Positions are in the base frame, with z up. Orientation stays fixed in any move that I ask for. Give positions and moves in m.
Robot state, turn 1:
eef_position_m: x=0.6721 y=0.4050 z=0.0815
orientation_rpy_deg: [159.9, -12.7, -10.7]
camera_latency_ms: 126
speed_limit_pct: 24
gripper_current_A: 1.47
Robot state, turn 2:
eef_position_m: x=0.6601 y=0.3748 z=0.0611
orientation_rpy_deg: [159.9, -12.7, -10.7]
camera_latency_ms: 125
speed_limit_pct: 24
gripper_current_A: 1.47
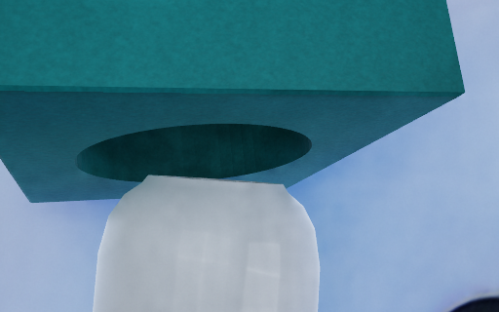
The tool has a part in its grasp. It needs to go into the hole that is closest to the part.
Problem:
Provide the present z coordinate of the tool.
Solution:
0.0611
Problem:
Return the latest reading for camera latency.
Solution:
125 ms
